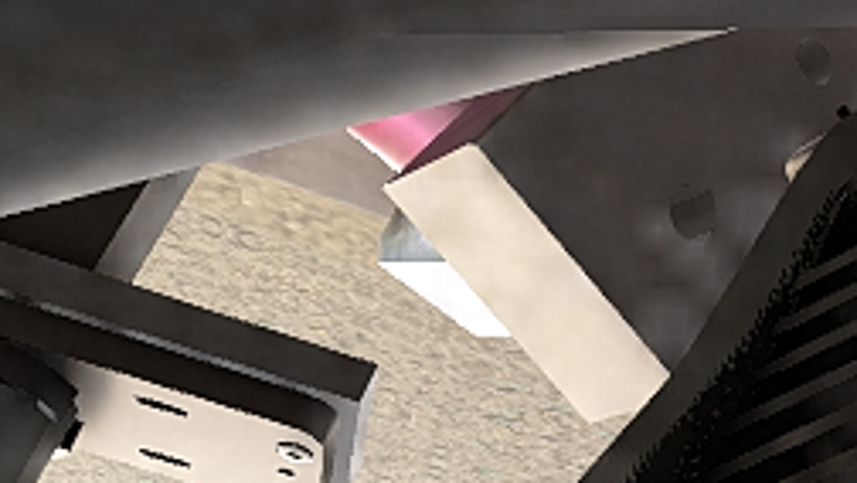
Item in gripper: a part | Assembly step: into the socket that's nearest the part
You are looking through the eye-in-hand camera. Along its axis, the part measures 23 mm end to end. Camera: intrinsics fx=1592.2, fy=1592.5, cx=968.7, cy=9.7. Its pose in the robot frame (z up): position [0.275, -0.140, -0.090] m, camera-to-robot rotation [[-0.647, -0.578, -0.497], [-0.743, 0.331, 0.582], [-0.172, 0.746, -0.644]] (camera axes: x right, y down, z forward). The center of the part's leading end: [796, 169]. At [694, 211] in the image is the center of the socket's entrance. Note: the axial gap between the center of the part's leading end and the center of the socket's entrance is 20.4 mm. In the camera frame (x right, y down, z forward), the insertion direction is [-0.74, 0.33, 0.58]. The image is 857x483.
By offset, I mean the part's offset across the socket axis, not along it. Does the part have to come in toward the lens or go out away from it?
out

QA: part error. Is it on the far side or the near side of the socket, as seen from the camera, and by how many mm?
Near side, 2 mm

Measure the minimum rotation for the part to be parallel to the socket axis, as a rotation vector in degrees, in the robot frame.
[1, 0, -1]

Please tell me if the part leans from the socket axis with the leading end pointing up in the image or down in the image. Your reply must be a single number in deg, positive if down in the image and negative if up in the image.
0

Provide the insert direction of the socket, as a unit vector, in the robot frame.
[0.00, 1.00, 0.00]

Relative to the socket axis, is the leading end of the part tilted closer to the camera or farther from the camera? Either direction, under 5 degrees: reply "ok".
ok

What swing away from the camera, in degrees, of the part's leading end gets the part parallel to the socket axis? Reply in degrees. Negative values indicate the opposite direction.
-1

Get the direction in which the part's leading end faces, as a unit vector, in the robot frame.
[-0.01, 1.00, -0.02]
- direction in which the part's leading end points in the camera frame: [-0.73, 0.32, 0.60]
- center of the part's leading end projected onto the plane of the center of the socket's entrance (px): [682, 215]
